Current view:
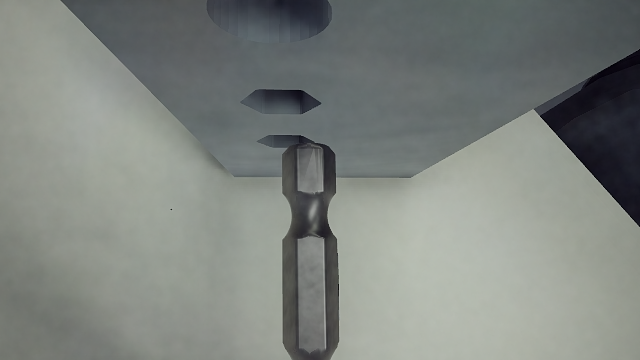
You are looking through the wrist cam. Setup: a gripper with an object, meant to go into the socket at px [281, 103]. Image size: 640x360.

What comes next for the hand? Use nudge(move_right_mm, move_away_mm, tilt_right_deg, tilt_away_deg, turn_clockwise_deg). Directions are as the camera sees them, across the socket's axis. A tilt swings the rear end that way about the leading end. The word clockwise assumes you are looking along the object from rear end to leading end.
nudge(-4.0, 9.9, -1, 0, 0)
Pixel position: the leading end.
(308, 147)
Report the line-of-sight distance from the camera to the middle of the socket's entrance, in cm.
6.9 cm
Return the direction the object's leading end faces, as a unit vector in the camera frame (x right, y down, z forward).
[-0.02, -0.99, 0.15]
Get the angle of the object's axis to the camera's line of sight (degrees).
77.1°
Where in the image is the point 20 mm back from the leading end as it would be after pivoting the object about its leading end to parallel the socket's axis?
(308, 301)
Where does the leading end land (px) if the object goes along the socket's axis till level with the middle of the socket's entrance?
(308, 80)
